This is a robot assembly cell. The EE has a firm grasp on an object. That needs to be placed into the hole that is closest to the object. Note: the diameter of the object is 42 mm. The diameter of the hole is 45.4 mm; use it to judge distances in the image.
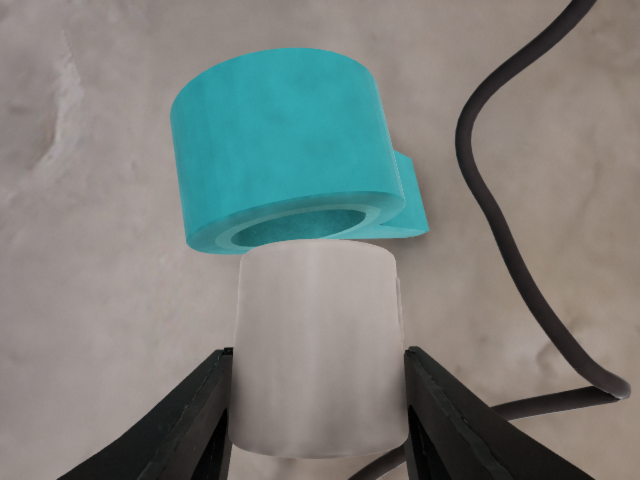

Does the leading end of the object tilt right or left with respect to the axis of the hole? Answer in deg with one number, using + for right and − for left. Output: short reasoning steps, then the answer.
Leading end at (318, 260)
30 mm back along its center line: (318, 377)
If it were straight, that would be at (339, 373)
The difference has a component of 21.8 px left
At about 3.94 px/mm, that's 21.8 / 3.94 = 5.5 mm
Its rear end leans asin(5.5 / 30) = 11° that way, so its leading end points right
So: 11

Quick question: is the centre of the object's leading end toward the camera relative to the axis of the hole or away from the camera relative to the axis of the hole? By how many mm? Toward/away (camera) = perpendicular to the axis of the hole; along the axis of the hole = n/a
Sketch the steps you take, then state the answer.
Leading end at (318, 260), hole at (299, 230)
Gap along the axis ≈ 13.6 mm
Pushed straight in, it lands at (308, 212)
Its miss has a component of 15.5 px toward the camera
Scale that way ≈ 0.72 px/mm
Offset = 15.5 / 0.72 = 21.5 mm
So: Toward, 21.5 mm

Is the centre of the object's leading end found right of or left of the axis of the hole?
Right

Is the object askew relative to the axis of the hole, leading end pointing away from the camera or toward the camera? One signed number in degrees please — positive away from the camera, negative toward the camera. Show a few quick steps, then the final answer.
If it were straight, the object would be seen about 83° from end-on
It's seen about 76° from end-on
Its rear end leans 83 - 76 = 7° toward the camera, so its leading end points away from the camera
So: 7
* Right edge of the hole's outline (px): (365, 217)
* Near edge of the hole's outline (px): (294, 214)
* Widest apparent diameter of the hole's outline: 137 px
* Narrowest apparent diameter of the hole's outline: 28 px
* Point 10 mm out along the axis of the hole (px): (304, 259)
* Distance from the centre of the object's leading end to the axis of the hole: 21.7 mm
